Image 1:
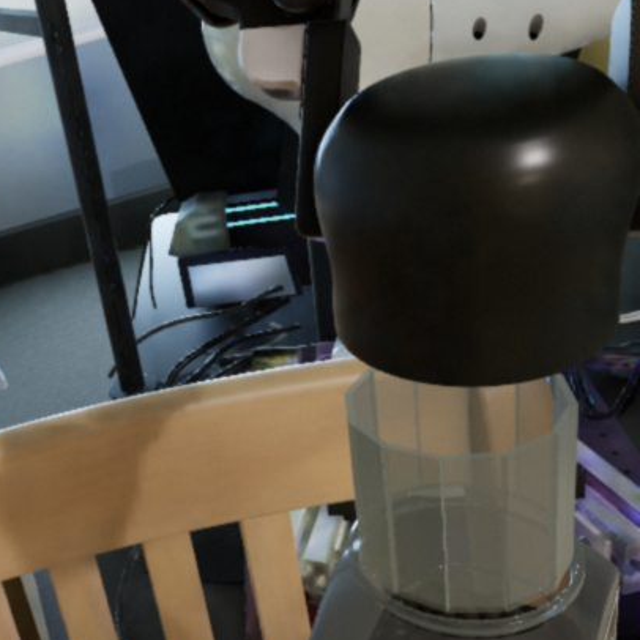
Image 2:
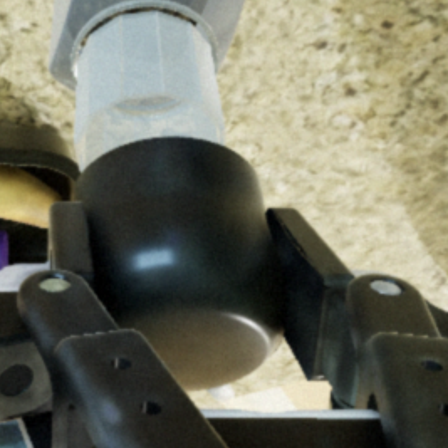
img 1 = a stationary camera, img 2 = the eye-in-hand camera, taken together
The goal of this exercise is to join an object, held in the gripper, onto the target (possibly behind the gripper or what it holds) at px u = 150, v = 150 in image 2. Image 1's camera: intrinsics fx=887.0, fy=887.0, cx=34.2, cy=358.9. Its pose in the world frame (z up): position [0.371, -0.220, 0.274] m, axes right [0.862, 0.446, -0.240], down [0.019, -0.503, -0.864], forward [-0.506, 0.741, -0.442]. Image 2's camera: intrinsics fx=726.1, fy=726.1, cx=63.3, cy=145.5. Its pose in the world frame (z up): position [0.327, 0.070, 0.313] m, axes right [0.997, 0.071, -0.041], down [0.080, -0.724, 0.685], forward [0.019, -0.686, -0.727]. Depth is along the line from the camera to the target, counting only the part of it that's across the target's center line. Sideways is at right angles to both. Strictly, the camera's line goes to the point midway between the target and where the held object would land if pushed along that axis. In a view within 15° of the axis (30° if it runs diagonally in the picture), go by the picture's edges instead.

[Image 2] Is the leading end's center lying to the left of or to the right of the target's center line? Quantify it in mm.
right, 2.9 mm
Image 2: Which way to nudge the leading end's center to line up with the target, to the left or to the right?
left
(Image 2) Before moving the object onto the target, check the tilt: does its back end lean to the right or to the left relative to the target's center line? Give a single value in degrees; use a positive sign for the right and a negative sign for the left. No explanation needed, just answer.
+0.3
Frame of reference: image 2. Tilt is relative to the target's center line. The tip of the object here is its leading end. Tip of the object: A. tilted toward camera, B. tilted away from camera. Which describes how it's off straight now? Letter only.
A
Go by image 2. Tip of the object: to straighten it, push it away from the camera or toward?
Away
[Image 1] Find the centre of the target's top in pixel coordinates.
(454, 398)
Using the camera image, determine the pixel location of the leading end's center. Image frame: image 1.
(468, 312)
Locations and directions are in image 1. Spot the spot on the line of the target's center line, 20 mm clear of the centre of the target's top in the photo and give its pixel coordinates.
(450, 305)
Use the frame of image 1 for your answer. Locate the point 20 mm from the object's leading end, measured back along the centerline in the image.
(467, 212)
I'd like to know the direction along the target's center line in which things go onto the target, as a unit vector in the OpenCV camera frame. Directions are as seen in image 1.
[0.24, 0.86, 0.44]
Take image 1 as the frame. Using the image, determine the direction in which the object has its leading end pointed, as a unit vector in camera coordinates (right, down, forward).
[0.25, 0.82, 0.51]
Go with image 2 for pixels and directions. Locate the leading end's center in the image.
(165, 200)
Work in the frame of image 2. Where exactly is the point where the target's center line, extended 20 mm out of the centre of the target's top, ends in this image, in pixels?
(154, 207)
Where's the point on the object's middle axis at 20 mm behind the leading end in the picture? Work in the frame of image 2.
(171, 269)
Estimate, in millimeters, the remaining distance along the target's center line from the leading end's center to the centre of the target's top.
18.2 mm
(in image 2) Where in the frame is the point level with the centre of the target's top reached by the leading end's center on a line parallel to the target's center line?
(161, 149)
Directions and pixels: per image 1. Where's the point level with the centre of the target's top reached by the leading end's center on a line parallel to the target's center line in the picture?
(470, 396)
